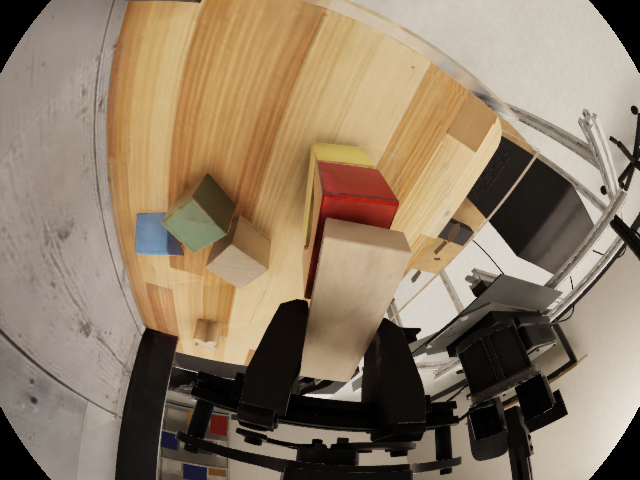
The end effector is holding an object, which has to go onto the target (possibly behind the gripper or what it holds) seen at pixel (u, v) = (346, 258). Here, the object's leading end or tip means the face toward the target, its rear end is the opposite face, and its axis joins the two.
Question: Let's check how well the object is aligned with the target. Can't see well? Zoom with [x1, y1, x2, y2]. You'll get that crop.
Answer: [200, 130, 490, 420]
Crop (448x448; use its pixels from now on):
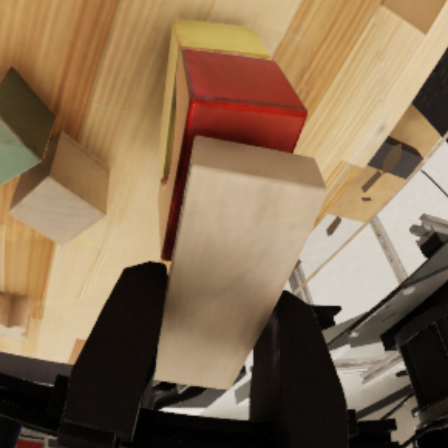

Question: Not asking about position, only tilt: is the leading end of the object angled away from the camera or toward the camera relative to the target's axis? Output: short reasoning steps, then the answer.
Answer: Leading end at (217, 277)
10 mm back along its center line: (216, 303)
If it were straight, that would be at (222, 306)
The difference has a component of 3.2 px toward the camera
At about 1.67 px/mm, that's 3.2 / 1.67 = 1.9 mm
Its rear end leans asin(1.9 / 10) = 11° that way, so its leading end points away from the camera
Answer: Away

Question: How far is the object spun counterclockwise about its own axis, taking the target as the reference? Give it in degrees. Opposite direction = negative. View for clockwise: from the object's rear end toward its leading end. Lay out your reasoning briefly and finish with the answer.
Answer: Across its leading end, its midline runs from (169, 269) to (264, 284)
Matched to the target, that would run from (169, 269) to (264, 284)
So it's rolled about 0°
Answer: 0

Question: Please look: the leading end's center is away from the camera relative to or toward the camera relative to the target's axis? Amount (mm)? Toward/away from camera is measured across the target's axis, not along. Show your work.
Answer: Leading end at (217, 277), target at (225, 199)
Gap along the axis ≈ 11.5 mm
Pushed straight on, it lands at (212, 247)
Its miss has a component of 45.0 px away from the camera
Scale that way ≈ 2.18 px/mm
Offset = 45.0 / 2.18 = 20.6 mm
Answer: Away, 20.6 mm

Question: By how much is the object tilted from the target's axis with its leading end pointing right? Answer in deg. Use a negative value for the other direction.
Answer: 8

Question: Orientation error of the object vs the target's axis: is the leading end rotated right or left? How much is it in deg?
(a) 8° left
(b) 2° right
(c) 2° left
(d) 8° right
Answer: d

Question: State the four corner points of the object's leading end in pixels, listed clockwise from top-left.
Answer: (195, 133), (315, 156), (230, 358), (154, 347)

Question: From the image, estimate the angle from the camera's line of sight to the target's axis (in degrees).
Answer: 46°

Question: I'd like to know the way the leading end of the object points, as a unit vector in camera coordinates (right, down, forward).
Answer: [0.09, -0.51, 0.85]

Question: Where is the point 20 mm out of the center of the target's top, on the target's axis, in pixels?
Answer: (238, 257)

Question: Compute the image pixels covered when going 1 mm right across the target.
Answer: 3.6

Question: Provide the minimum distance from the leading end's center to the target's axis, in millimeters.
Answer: 21.6 mm
